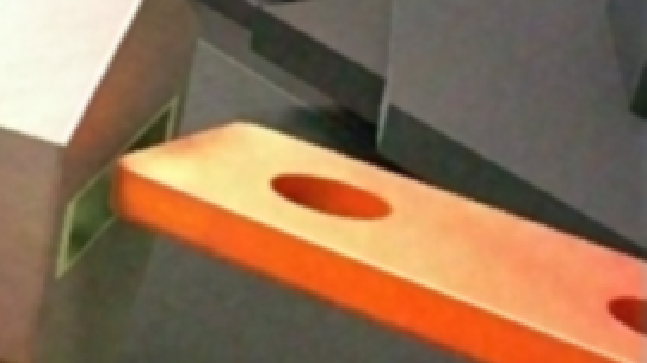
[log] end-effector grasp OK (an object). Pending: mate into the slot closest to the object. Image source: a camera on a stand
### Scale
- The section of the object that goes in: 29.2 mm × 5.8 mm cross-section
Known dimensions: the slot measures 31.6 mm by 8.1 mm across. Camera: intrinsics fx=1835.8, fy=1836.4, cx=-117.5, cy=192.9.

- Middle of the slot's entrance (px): [120, 182]
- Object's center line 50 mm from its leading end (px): [622, 332]
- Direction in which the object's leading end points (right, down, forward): [-0.76, -0.33, 0.56]
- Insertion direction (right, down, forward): [-0.89, -0.28, 0.36]
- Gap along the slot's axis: 6 mm
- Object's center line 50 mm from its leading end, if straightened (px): [646, 300]
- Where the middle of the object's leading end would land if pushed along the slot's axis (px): [124, 147]
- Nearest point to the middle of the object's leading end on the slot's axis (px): [168, 196]
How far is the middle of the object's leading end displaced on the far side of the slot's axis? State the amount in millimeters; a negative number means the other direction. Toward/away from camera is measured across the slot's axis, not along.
-3
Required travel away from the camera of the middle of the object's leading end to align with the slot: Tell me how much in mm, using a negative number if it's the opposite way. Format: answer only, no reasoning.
3
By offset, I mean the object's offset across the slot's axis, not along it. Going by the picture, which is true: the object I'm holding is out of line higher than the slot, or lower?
higher
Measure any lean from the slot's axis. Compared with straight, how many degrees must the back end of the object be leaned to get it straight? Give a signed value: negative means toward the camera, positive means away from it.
+13°
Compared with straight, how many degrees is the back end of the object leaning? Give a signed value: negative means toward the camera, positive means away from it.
-13°
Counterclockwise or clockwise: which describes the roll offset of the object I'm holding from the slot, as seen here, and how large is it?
Clockwise, 7°.
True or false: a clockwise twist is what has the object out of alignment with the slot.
True
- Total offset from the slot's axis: 5 mm
